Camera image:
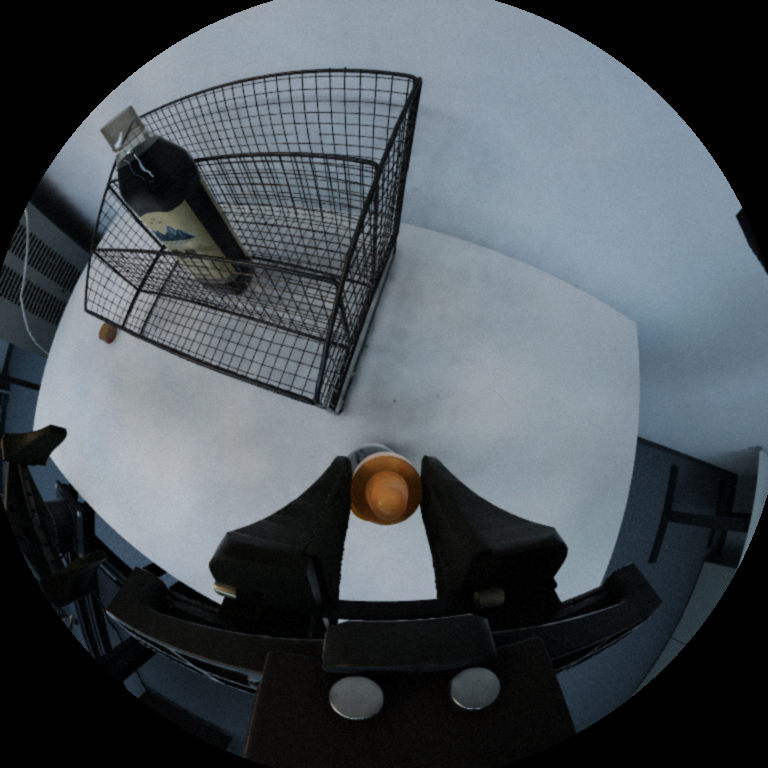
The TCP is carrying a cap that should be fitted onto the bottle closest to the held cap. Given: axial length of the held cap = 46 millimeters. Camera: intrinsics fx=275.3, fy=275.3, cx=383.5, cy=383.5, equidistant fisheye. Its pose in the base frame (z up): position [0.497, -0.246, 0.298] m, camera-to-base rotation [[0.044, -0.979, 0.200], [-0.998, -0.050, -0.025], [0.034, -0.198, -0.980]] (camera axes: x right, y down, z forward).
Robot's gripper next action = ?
Shift the cap 6.7 mm left and 11.0 mm down in the image. Then push it straight on.
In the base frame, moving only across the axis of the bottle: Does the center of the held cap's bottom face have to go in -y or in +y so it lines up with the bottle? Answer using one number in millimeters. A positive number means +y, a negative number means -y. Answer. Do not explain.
6.2
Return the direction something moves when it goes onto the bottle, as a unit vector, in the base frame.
[0.00, 0.00, -1.00]
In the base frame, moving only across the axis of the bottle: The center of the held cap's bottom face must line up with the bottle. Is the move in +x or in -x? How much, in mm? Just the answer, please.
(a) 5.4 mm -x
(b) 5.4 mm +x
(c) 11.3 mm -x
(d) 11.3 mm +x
c
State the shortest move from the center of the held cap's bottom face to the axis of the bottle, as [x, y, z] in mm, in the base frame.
[-11.3, 6.2, 0.0]
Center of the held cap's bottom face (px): [385, 484]
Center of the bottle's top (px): [371, 499]
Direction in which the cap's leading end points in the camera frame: [-0.02, 0.21, 0.98]
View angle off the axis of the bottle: 13°
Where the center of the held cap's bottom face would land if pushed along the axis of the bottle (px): [384, 479]
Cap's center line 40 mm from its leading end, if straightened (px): [390, 503]
